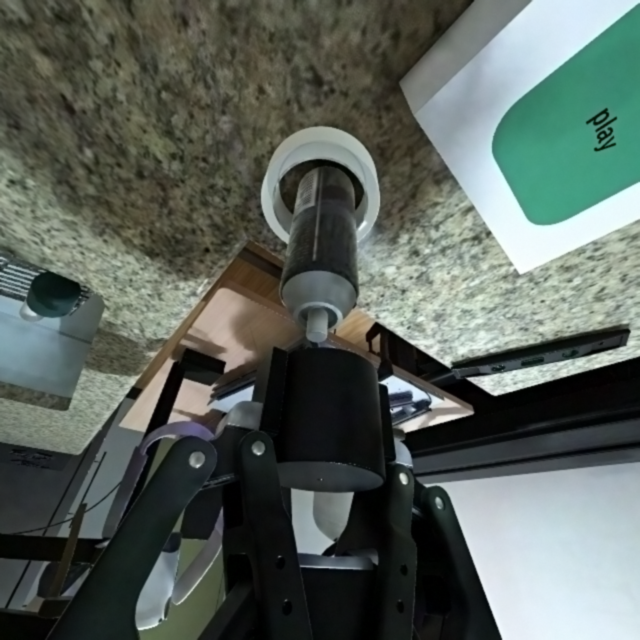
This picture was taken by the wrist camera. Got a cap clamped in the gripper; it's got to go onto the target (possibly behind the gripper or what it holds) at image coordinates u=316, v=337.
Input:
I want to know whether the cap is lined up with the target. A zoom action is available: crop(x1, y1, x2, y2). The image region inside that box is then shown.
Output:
crop(200, 290, 420, 510)
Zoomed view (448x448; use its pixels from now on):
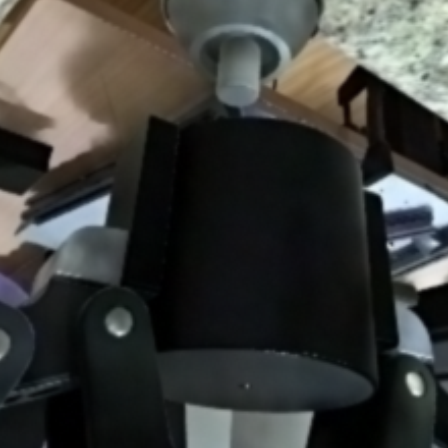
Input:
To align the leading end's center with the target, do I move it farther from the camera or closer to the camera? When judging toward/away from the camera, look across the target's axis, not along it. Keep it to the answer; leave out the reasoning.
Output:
Farther
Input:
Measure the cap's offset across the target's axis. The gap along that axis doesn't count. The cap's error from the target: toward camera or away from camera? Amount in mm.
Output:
Toward camera, 3.4 mm.
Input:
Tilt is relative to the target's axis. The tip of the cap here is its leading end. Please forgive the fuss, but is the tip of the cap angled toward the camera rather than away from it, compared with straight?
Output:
No
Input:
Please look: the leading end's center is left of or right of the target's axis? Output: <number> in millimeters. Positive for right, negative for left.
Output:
6.2
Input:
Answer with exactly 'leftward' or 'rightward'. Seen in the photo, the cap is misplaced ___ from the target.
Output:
rightward
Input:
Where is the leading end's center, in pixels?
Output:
[256, 176]
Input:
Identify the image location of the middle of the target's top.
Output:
[237, 96]
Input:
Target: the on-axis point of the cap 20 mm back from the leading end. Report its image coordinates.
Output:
[252, 254]
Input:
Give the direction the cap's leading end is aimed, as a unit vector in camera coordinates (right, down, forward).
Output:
[0.06, -0.75, 0.66]
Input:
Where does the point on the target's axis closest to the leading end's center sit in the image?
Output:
[231, 181]
